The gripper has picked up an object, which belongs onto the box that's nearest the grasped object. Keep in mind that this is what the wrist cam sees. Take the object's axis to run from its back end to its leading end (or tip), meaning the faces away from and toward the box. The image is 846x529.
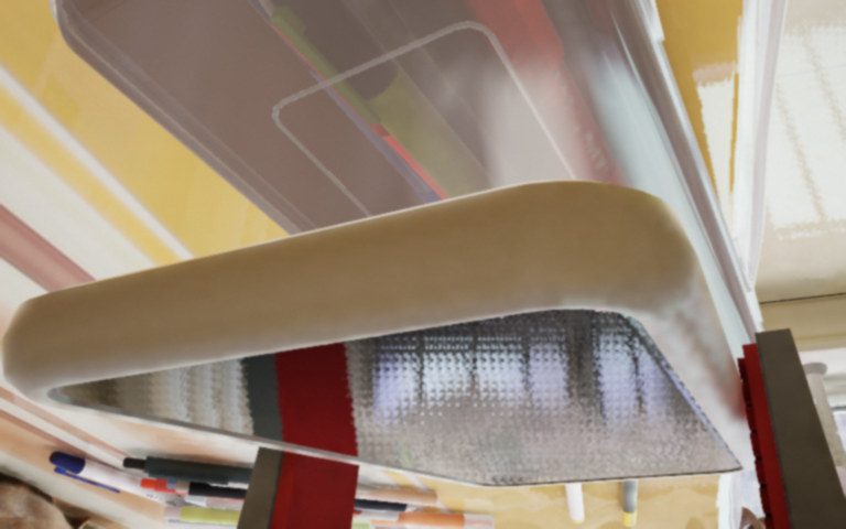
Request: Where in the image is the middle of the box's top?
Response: x=515, y=261

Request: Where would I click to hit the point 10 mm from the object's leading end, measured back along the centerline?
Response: x=518, y=444

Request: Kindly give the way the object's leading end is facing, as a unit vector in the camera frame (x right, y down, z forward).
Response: [-0.02, -0.93, 0.37]

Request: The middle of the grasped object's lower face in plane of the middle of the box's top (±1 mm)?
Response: no

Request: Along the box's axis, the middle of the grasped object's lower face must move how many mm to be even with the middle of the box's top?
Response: 34 mm

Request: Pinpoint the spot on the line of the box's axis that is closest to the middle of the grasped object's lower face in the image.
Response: x=525, y=411

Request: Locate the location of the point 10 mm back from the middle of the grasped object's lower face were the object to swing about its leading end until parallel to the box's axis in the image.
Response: x=518, y=441

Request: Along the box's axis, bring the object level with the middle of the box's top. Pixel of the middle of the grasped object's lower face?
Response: x=505, y=231

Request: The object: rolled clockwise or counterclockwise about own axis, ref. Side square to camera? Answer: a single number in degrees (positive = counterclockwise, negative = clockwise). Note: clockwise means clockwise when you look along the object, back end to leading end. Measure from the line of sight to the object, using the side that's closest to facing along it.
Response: 18

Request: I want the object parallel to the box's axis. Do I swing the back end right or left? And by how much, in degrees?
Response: 0°

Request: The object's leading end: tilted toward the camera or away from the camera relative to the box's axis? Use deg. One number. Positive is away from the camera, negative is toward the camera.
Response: -12

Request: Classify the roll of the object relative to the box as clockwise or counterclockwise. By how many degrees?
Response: clockwise, 3°

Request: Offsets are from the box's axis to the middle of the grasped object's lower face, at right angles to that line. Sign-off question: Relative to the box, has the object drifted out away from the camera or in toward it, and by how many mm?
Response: In toward the camera, 11 mm

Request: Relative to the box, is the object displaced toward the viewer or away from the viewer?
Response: Toward the viewer
